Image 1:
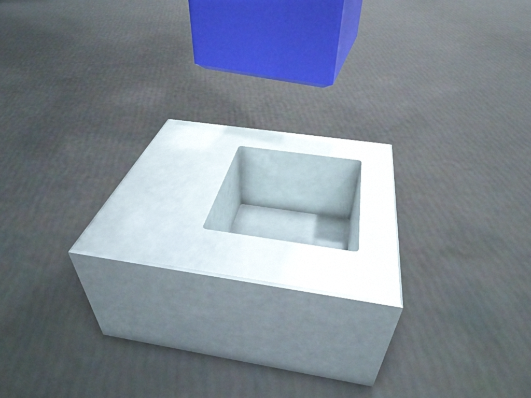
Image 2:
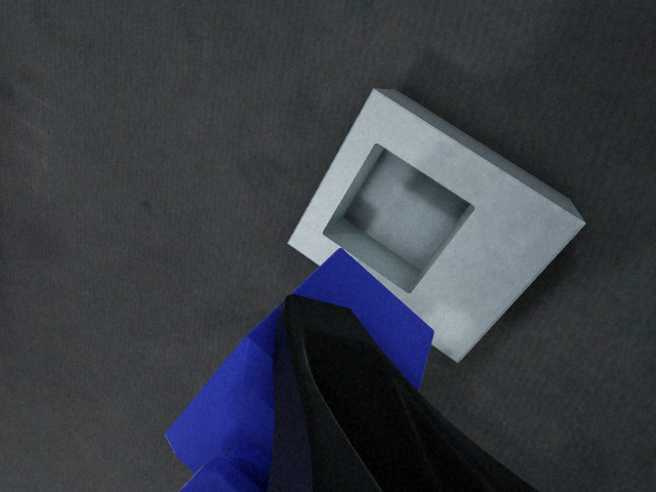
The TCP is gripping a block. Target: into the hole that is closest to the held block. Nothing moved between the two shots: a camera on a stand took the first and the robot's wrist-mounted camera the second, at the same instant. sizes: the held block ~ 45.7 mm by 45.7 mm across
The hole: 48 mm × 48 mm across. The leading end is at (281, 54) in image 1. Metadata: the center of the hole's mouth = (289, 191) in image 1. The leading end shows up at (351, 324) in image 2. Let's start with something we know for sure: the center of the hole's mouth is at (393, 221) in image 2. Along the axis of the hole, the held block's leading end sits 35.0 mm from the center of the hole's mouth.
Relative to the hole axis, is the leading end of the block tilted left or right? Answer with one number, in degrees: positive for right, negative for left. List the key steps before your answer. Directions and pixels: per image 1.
Leading end at (281, 54)
10 mm back along its center line: (282, 24)
If it were straight, that would be at (282, 24)
The difference has a component of 0.0 px right
At about 2.97 px/mm, that's 0.0 / 2.97 = 0.0 mm
Its back end leans asin(0.0 / 10) = 0° that way
Answer: 0

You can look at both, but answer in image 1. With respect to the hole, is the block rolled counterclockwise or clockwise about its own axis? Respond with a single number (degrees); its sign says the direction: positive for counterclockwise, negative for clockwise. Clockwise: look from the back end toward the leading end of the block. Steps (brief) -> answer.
Across its leading end, its midline runs from (222, 45) to (344, 63)
Matched to the hole, that would run from (220, 48) to (345, 59)
So it's rolled about 8° clockwise
Answer: -8

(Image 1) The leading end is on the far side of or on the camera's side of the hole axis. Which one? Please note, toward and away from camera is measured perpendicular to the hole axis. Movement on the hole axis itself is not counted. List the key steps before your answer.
Image 1: leading end at (281, 54), hole at (289, 191)
Image 2: leading end at (351, 324), hole at (393, 221)
Let g be the gap along the axis, d the offset away from image 1's camera, and s the offset to the right in image 1
s ≈ -5.6 mm
In image 1 it looks 48.0 mm out along the axis: 0.78 g + 0.63 d + 0.02 s = 48.0
In image 2 it looks 40.9 mm out along the axis: 0.33 g + 0.92 d + 0.21 s = 40.9
Solving: g = 34.8 mm, d = 33.2 mm
Answer: far side
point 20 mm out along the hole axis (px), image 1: (293, 141)
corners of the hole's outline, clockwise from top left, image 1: (238, 145), (361, 160), (358, 252), (201, 228)
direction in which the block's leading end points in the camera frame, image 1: [-0.02, 0.76, 0.65]
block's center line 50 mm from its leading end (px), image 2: (299, 404)
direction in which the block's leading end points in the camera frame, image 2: [0.34, -0.30, 0.89]
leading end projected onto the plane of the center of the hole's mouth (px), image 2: (373, 289)
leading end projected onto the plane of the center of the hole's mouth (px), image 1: (277, 139)

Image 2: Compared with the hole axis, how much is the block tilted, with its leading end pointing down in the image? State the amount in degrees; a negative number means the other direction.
0
